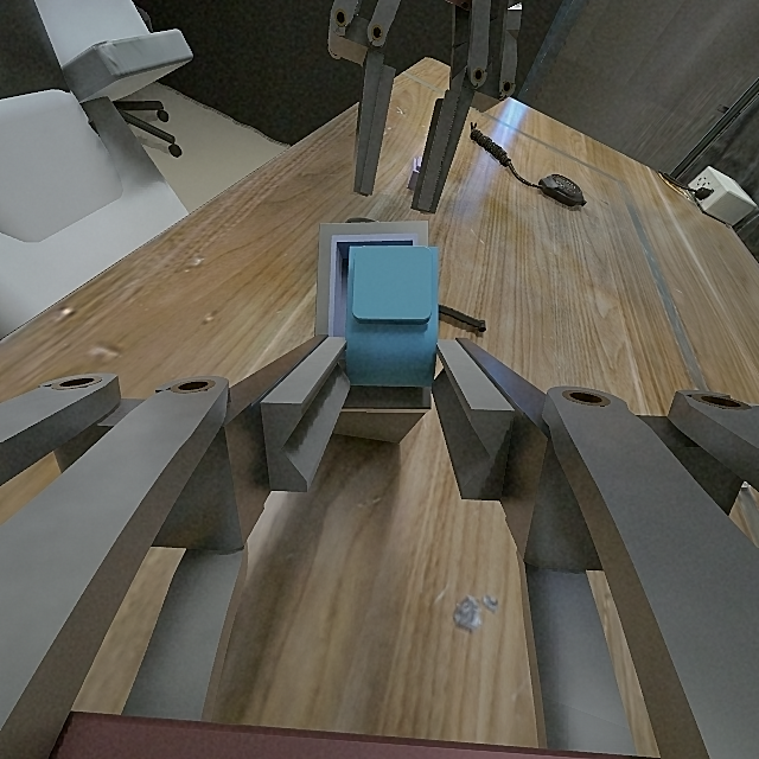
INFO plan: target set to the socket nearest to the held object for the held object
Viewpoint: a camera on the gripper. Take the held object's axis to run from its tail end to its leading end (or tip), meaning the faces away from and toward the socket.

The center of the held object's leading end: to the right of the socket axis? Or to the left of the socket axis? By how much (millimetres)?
5.6 mm right
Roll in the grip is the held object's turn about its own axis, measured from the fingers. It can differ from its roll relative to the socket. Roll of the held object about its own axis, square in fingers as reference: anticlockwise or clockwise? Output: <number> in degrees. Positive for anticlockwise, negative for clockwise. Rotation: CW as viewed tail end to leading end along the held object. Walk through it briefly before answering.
Across its leading end, its midline runs from [353, 327] to [431, 328]
Square in the fingers, that would run from [353, 327] to [431, 328]
So it's rolled about 0°
Final answer: 0
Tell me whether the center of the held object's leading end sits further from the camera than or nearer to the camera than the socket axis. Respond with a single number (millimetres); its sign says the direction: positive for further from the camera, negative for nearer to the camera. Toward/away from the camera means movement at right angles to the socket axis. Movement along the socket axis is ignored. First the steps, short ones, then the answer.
Leading end at [392, 327], socket at [373, 294]
Gap along the axis ≈ 5.7 mm
Pushed straight in, it lands at [392, 332]
Its miss has a component of 39.8 px nearer to the camera
Scale that way ≈ 2.25 px/mm
Offset = 39.8 / 2.25 = 17.7 mm
Final answer: -17.7
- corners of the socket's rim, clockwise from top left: [336, 242], [412, 240], [413, 351], [332, 351]
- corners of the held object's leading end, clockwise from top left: [355, 272], [431, 273], [431, 387], [350, 385]
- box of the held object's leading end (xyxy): [350, 272, 431, 387]
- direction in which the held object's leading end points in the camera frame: [0.04, 0.17, 0.98]
